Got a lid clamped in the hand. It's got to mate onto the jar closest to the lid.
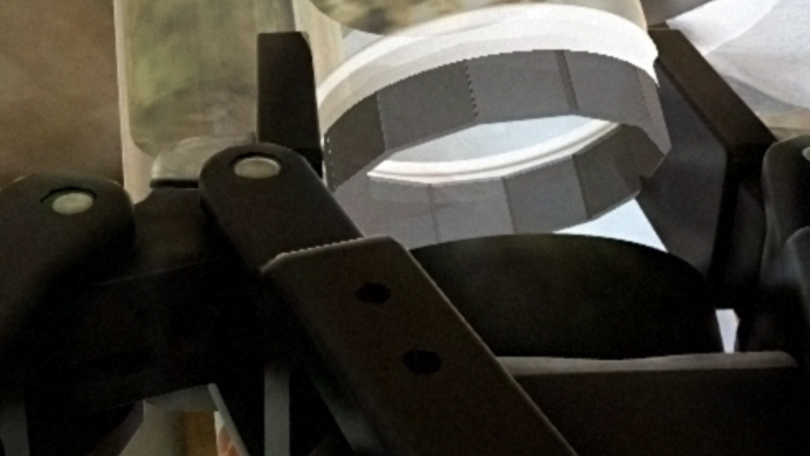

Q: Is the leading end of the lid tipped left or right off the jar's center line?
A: right
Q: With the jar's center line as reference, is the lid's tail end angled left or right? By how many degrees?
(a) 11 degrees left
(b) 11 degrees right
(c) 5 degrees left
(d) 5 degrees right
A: c
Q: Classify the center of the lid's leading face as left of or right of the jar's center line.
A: left
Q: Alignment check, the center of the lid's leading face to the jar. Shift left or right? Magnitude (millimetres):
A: right, 4 mm
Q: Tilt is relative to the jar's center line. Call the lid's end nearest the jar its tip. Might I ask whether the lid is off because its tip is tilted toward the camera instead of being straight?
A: No
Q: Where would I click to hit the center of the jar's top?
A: x=499, y=190
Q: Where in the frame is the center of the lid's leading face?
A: x=497, y=321
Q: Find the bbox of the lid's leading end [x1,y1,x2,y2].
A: [291, 232, 711, 388]
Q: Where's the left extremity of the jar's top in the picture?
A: x=332, y=224
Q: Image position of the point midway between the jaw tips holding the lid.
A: x=460, y=89
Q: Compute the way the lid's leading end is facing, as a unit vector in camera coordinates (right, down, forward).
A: [-0.03, -0.82, 0.57]
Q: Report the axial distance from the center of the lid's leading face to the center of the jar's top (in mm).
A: 17 mm
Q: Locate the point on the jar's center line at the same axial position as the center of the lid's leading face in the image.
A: x=529, y=315
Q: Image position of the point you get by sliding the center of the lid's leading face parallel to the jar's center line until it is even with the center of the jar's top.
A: x=470, y=195
